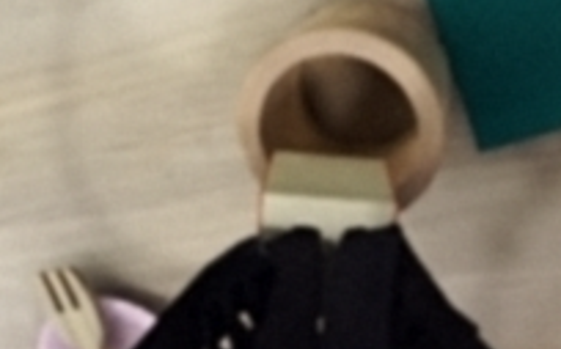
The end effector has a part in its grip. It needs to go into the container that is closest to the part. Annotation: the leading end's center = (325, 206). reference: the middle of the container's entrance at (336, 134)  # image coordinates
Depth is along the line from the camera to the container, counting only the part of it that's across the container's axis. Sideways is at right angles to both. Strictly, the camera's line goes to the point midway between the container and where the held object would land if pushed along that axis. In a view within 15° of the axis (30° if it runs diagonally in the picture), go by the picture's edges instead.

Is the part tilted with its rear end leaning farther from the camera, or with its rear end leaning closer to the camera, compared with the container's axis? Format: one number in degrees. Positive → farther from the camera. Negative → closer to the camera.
-7
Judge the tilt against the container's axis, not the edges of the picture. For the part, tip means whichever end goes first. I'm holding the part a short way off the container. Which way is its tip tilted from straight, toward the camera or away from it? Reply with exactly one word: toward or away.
away
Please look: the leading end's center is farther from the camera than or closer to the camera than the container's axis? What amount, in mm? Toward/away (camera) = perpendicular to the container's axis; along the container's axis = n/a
farther, 15.0 mm
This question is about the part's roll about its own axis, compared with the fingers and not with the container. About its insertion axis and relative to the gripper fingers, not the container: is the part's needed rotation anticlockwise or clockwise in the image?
anticlockwise
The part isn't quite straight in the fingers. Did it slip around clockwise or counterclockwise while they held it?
It slipped around clockwise, 2 degrees.
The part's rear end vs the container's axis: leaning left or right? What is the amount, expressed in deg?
right, 9°
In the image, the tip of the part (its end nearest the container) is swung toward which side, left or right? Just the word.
left
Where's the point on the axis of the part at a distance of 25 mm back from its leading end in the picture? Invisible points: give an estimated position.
(324, 250)
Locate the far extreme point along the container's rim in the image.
(305, 198)
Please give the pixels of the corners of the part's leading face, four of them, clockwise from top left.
(271, 150), (388, 159), (376, 259), (266, 250)
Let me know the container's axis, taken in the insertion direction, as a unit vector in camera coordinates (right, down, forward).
[0.21, -0.35, 0.91]
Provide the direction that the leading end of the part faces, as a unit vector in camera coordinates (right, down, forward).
[0.02, -0.31, 0.95]
